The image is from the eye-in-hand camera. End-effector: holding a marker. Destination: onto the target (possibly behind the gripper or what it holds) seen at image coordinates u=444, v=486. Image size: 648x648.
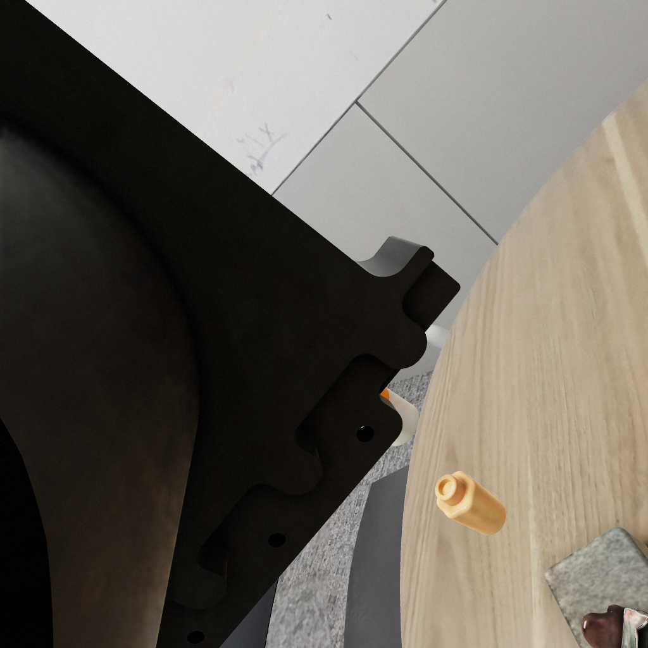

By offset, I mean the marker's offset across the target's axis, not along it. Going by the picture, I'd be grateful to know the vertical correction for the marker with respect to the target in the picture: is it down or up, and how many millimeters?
Down, 10.6 mm
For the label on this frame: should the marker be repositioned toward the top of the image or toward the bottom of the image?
Bottom
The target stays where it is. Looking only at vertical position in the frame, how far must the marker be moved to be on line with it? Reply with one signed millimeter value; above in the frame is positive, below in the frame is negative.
-10.6 mm
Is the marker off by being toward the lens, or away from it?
Away from the lens, 4.1 mm.
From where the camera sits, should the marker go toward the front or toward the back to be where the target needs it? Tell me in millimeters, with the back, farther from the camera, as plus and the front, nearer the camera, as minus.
-4.1 mm
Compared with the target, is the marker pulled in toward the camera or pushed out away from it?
Pushed out
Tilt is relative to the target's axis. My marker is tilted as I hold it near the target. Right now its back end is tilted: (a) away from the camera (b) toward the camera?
b
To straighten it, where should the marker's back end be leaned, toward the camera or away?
It should be leaned away from the camera.
